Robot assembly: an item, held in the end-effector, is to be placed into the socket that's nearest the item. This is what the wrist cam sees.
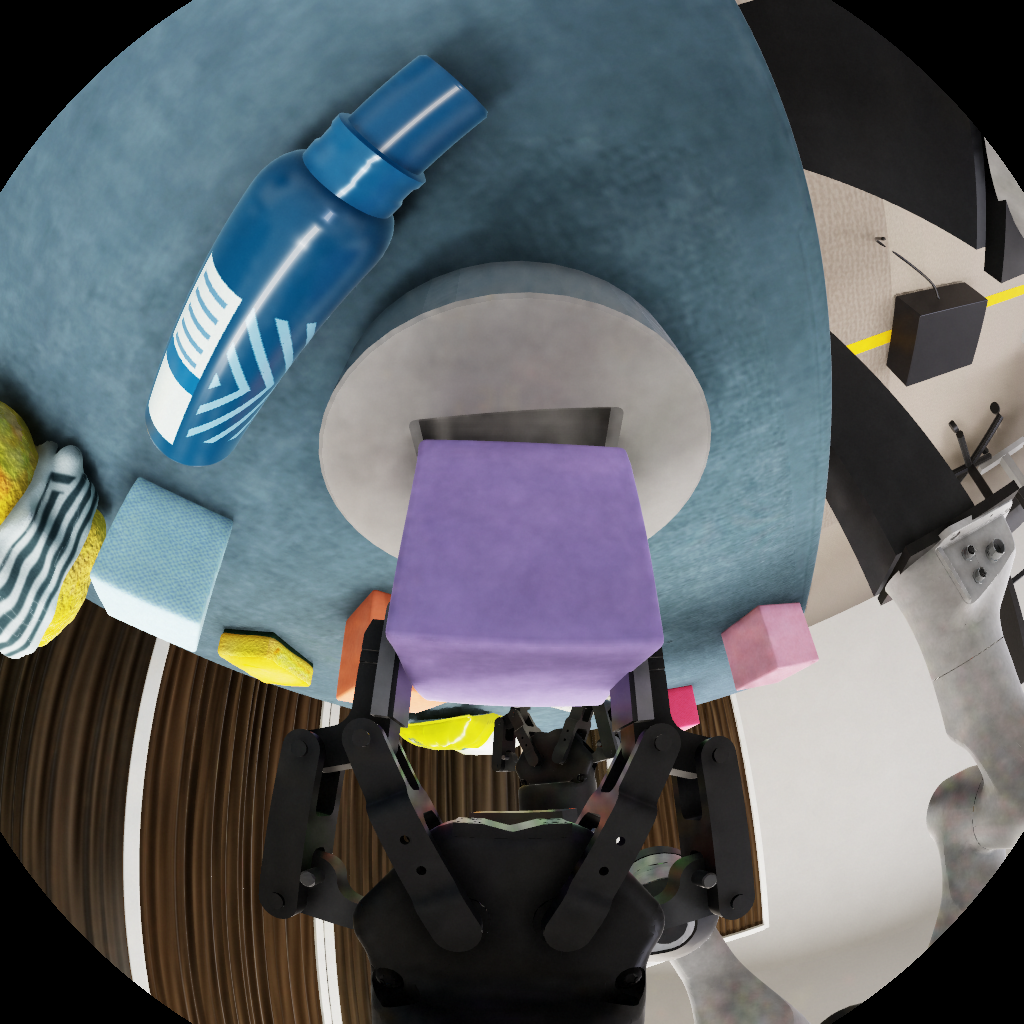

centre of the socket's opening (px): (518, 485)
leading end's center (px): (518, 505)
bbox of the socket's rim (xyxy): [405, 406, 624, 544]
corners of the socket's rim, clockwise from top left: (405, 419), (624, 406), (599, 533), (441, 544)
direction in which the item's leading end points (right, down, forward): [0.01, -0.79, 0.61]
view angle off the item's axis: 51.3°
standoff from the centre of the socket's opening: 3.9 mm
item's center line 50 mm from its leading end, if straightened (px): (528, 624)
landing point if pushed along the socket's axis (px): (518, 497)
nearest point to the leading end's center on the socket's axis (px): (519, 493)
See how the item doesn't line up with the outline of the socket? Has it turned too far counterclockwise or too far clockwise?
clockwise
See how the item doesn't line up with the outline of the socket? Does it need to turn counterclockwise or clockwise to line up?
counterclockwise
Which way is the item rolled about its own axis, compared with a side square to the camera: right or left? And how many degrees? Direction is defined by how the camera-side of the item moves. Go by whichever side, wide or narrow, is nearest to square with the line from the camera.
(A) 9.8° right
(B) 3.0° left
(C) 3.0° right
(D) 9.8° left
C
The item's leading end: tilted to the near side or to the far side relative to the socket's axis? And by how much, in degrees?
near side, 0.4°
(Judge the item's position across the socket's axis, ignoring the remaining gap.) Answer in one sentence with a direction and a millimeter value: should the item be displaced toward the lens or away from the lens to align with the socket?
It should be displaced 7.2 mm toward the lens.
